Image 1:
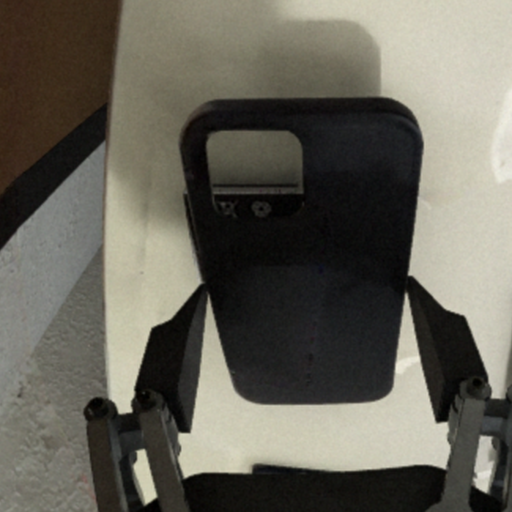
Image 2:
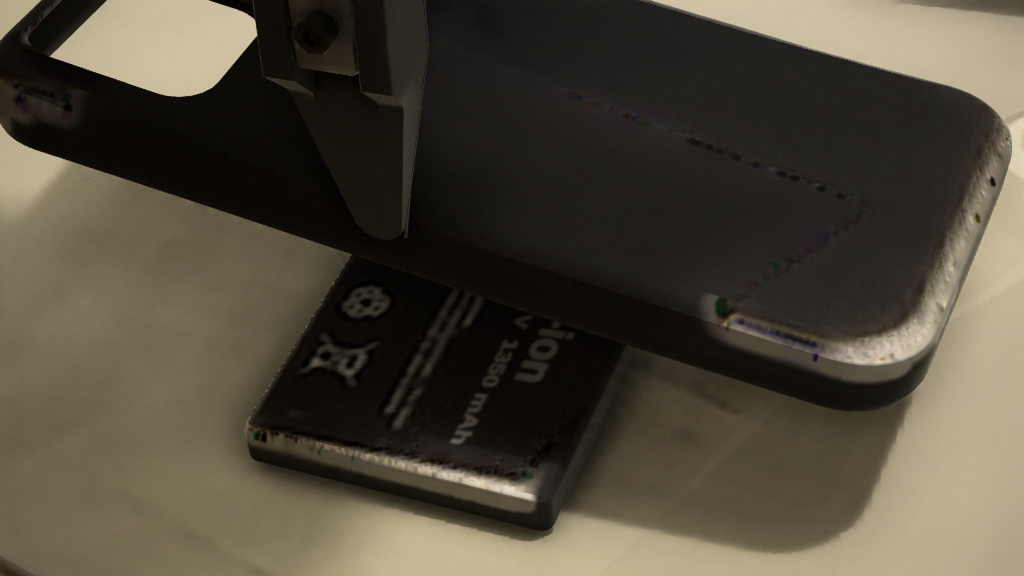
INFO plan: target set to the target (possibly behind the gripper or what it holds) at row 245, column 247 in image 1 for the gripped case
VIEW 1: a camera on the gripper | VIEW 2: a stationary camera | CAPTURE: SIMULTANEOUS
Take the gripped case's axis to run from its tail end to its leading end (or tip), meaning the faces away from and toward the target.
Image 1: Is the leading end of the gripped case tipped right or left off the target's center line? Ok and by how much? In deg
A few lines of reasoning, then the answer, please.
Leading end at [307, 279]
10 mm back along its center line: [308, 299]
If it were straight, that would be at [306, 296]
The difference has a component of 2.3 px right
At about 2.71 px/mm, that's 2.3 / 2.71 = 0.8 mm
Its tail end leans asin(0.8 / 10) = 5° that way, so its leading end points left
Final answer: Left, 5 degrees
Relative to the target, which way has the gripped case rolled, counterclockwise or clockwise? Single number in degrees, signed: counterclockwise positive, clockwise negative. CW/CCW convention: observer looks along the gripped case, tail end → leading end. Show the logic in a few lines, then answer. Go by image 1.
Across its leading end, its midline runs from [213, 281] to [402, 274]
Matched to the target, that would run from [213, 281] to [402, 274]
So it's rolled about 0°
Final answer: 0
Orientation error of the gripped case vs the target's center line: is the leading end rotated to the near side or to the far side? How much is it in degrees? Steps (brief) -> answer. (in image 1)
If it were straight, the gripped case would be seen about 39° from end-on
It's seen about 47° from end-on
Its tail end leans 47 - 39 = 8° to the far side, so its leading end points to the near side
Final answer: Near side, 8 degrees
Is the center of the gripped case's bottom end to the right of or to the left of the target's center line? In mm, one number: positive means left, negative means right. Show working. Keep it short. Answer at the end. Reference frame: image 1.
Leading end at [307, 279], target at [247, 245]
Gap along the axis ≈ 22.9 mm
Pushed straight on, it lands at [310, 246]
Its miss has a component of 62.1 px right
Scale that way ≈ 2.36 px/mm
Offset = 62.1 / 2.36 = 26.3 mm
Final answer: -26.3
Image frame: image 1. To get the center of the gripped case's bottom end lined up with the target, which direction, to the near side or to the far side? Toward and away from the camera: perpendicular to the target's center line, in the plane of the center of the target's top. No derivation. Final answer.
Far side
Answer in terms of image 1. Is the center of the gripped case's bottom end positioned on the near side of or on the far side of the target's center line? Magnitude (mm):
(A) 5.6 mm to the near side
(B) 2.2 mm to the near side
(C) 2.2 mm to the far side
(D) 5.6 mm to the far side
A
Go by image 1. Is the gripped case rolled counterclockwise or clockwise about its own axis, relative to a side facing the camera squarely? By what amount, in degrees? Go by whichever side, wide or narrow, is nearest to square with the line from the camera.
Counterclockwise, 2 degrees
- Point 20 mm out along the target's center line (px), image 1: [240, 274]
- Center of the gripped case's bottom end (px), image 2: [499, 146]
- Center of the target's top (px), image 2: [450, 354]
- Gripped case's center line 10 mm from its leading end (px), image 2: [504, 98]
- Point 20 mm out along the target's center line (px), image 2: [439, 264]
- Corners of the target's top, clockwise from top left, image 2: [365, 224], [654, 283], [548, 503], [235, 428]
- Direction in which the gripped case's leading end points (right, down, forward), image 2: [-0.09, 0.74, 0.67]
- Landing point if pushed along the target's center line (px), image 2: [508, 250]
